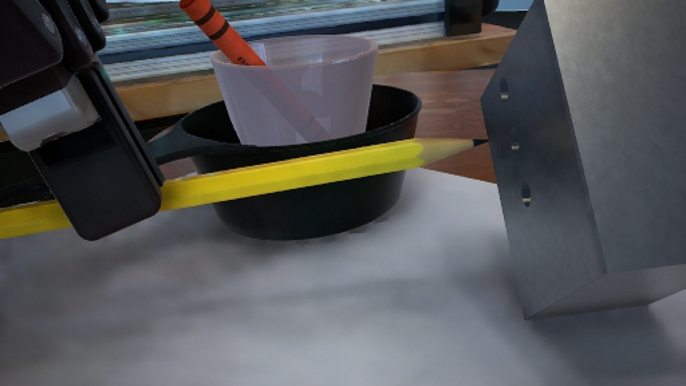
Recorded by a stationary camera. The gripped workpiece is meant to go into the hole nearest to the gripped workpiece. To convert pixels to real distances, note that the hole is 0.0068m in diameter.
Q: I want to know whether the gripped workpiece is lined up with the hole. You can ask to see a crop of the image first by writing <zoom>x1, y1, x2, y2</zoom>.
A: <zoom>380, 60, 560, 240</zoom>
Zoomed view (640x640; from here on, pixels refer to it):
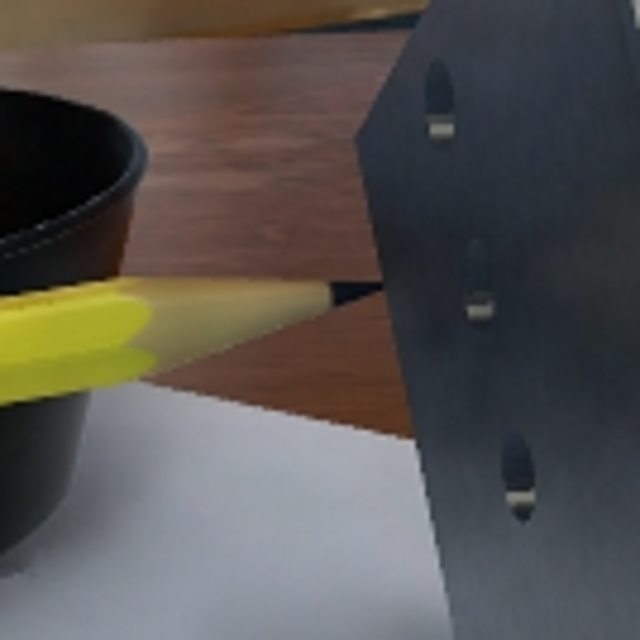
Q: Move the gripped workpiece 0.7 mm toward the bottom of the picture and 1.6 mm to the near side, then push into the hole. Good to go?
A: No. Swing the gripped workpiece's back end 4° toward the top of the picture and 2° to the near side, pivoting on its leading end. Then make that move, and slide it straight in.
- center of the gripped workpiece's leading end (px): [386, 285]
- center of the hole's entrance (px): [478, 285]
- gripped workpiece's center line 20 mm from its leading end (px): [117, 330]
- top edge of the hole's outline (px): [473, 238]
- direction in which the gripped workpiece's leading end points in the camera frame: [0.98, -0.17, 0.06]
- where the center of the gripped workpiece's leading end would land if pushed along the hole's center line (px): [470, 276]
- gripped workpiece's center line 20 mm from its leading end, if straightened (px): [117, 312]
